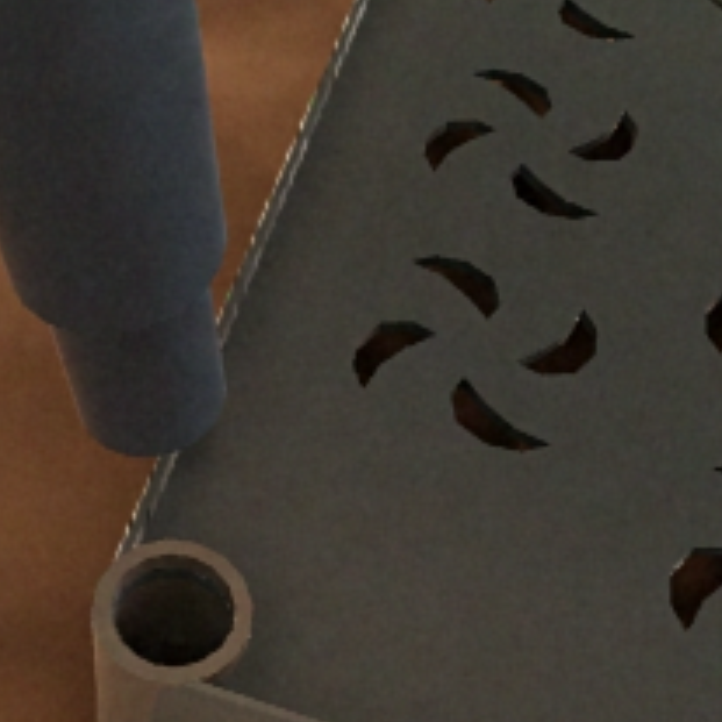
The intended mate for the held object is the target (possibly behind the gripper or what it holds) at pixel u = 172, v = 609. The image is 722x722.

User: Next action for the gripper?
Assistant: Tilt the held object's back end 9° right, pivoting on its leading end. Shift the held object 3 mm right and 3 mm toward the camera. Then push it straight in.
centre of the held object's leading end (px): [151, 394]
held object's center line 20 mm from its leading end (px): [111, 227]
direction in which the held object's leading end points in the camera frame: [0.15, 0.55, 0.82]
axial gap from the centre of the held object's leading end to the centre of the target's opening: 32 mm
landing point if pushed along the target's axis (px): [148, 582]
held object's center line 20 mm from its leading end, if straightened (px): [153, 221]
